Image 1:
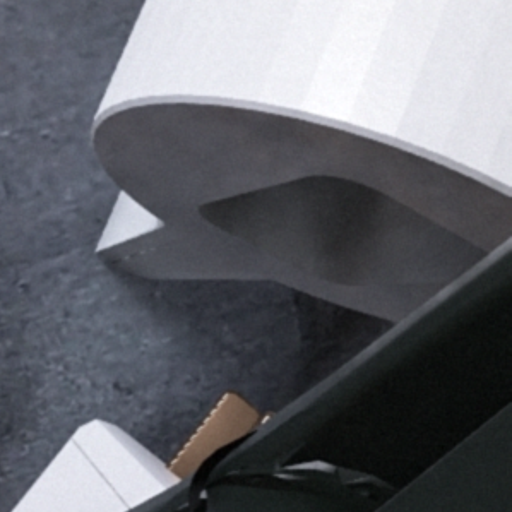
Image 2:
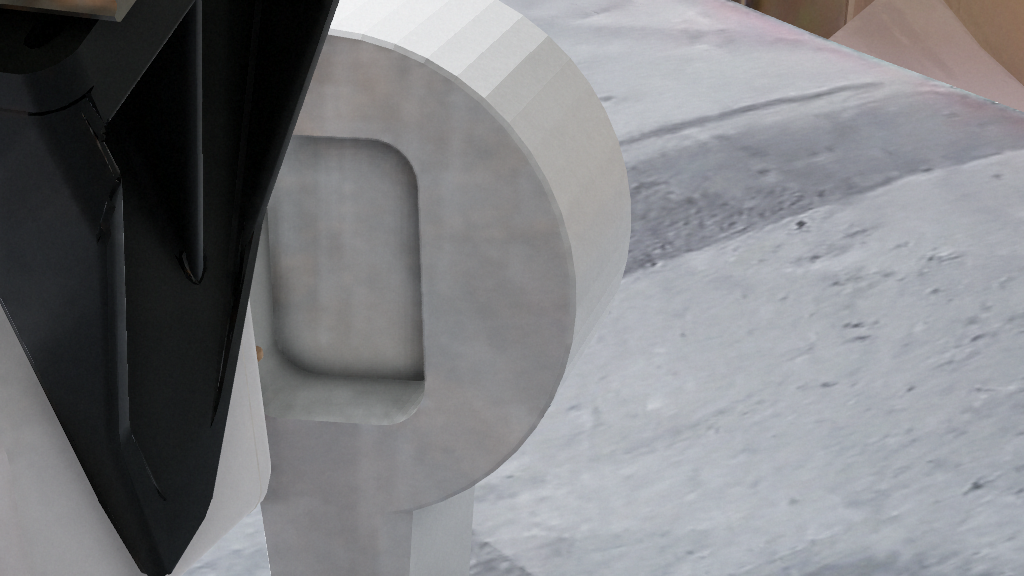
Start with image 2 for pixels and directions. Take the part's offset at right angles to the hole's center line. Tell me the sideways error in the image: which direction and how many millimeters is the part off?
Left, 2.9 mm
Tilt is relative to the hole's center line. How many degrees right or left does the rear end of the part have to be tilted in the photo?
14° right.
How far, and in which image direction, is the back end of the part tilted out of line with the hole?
14° to the left
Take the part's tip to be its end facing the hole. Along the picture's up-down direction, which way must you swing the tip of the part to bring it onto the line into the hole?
Downward
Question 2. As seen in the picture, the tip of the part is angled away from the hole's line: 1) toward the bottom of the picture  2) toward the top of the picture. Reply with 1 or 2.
2
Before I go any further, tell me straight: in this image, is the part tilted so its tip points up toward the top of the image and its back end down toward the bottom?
Yes
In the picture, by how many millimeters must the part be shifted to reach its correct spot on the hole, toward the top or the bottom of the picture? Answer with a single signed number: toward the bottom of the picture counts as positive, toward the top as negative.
+5.0 mm
